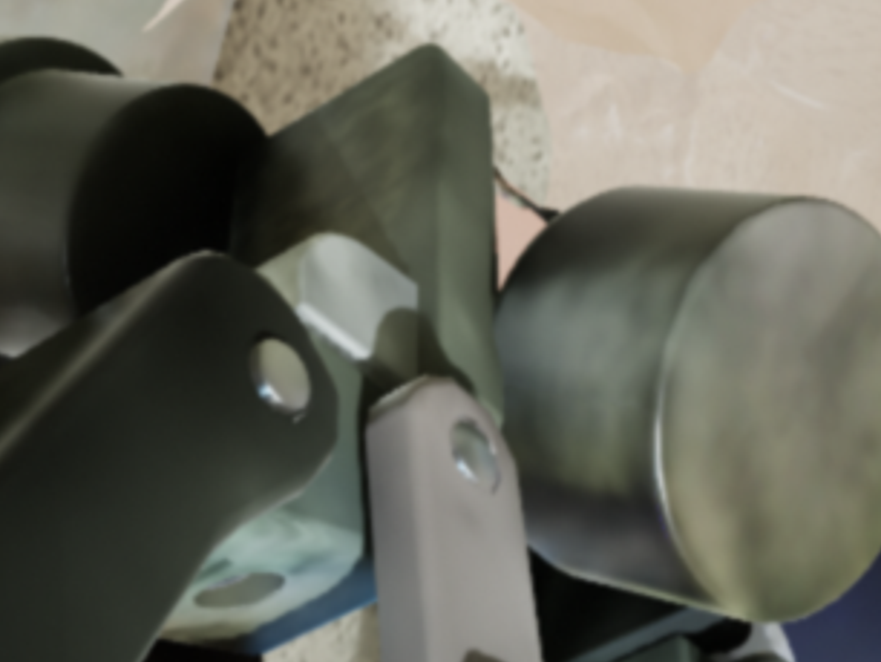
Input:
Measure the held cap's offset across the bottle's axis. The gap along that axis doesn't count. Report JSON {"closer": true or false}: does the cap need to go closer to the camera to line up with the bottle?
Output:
{"closer": true}
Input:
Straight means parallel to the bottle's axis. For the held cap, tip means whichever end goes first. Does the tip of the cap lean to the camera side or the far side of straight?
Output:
It leans to the far side, by 10°.
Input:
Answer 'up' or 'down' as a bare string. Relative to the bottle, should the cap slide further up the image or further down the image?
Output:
up
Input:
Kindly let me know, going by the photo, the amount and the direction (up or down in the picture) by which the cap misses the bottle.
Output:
Down, 5.6 mm
